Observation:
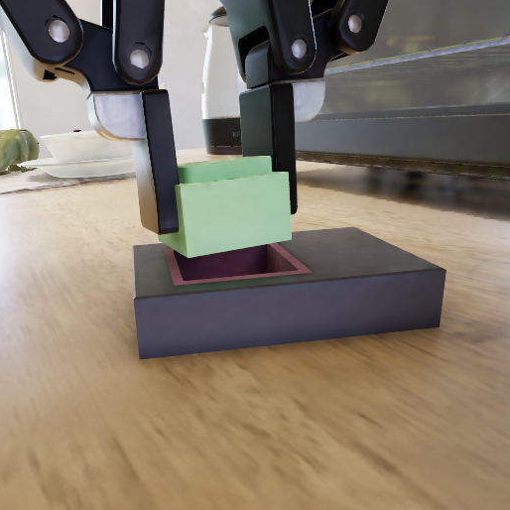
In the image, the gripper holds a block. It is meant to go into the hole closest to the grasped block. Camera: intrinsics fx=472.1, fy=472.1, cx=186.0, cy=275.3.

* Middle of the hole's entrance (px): x=229, y=259
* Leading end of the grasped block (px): x=220, y=240
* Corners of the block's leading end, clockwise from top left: x=158, y=240, x=245, y=226, x=292, y=240, x=187, y=258
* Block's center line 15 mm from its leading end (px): x=216, y=191
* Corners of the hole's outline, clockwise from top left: x=172, y=250, x=266, y=242, x=299, y=270, x=183, y=281
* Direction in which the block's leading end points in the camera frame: [0.10, 0.96, 0.26]
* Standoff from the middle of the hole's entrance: 5.6 mm
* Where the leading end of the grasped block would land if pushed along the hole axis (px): x=221, y=257
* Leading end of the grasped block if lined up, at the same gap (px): x=229, y=241
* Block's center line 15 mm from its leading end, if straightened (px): x=218, y=191
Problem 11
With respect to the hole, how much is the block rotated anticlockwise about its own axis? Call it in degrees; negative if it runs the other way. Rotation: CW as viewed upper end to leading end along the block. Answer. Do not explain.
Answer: 11.4
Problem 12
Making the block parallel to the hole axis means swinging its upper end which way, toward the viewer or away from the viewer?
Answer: Toward
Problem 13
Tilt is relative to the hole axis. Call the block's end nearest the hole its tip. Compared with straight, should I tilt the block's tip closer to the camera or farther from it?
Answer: Farther from the camera.
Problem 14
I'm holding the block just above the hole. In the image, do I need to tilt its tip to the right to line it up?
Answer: No
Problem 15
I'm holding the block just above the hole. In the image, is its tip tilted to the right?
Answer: Yes
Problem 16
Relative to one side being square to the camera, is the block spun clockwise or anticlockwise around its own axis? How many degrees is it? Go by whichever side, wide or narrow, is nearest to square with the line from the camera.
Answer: Anticlockwise, 21.0°
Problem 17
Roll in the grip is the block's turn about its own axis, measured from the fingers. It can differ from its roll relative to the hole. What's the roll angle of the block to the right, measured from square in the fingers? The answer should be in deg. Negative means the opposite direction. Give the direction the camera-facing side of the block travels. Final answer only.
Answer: -0.7
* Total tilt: 4.3°
